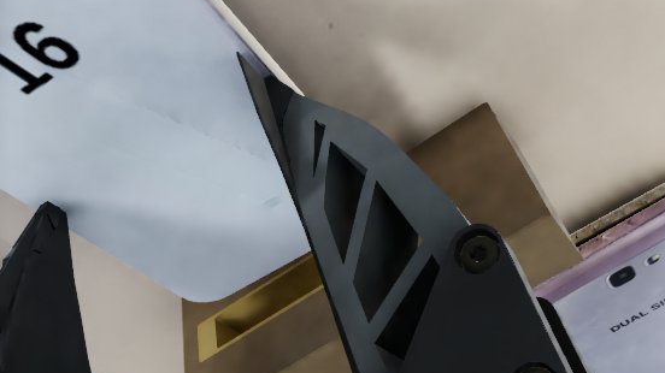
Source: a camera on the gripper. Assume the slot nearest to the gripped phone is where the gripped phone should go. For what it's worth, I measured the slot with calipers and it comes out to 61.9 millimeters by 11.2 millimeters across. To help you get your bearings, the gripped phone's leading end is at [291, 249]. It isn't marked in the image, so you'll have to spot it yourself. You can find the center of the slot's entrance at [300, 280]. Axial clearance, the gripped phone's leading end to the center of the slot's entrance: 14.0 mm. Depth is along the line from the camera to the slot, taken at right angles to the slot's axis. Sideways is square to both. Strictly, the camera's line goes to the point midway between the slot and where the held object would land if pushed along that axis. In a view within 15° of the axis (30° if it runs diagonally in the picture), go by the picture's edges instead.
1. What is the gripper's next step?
Swing the gripped phone's tail end 6.9 degrees further from the camera, pivoting on its leading end. Shift the gripped phone 5.2 mm toward the bottom of the picture and 5.0 mm further from the camera. Then slide it straight in.
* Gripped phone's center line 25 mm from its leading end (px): [235, 203]
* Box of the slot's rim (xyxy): [214, 210, 396, 349]
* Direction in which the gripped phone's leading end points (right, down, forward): [0.44, 0.50, 0.75]
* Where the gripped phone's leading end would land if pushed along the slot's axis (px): [321, 272]
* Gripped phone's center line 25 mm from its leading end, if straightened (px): [228, 199]
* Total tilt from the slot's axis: 6.9 degrees
